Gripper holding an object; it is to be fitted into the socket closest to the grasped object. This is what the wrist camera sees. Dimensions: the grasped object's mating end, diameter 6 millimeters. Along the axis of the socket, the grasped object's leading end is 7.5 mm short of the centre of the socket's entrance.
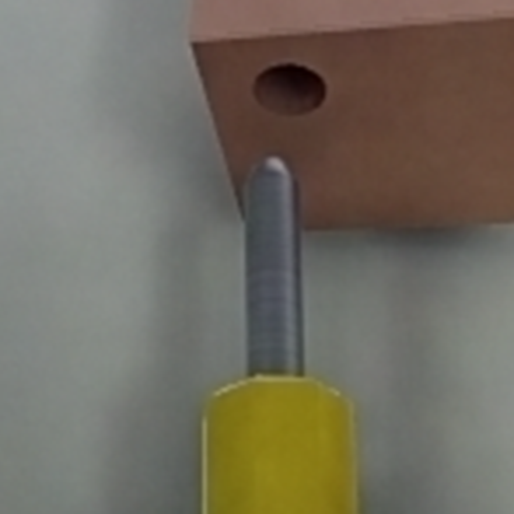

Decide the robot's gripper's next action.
Tilt the object's tail end 5 degrees left, pivoting on its leading end. Move the object 1.3 mm right and 3.0 mm towards the camera. Then push it straight in.

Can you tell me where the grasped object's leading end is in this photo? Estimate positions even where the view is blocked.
[271, 167]

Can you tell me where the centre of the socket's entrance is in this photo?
[289, 90]

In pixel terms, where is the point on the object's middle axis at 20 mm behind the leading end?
[274, 332]

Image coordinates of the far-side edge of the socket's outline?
[287, 115]

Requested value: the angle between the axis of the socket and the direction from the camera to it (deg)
50

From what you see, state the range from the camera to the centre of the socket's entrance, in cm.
12.1 cm

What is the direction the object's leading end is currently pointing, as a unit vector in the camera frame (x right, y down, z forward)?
[0.00, -0.95, 0.32]

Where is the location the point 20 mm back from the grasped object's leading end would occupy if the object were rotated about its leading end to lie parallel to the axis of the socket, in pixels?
[258, 334]

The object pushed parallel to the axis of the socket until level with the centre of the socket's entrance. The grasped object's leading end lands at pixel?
[275, 109]
